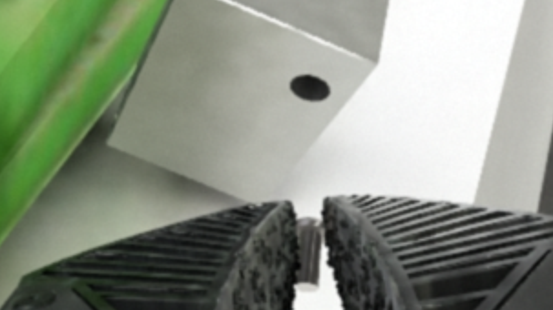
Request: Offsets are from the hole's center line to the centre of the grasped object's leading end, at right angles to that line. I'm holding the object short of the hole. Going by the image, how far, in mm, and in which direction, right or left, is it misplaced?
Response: 5.5 mm, right
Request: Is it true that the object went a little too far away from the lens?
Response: No
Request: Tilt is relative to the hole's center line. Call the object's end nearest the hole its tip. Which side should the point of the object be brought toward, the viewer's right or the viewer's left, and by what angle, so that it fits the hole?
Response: The viewer's right, 7°
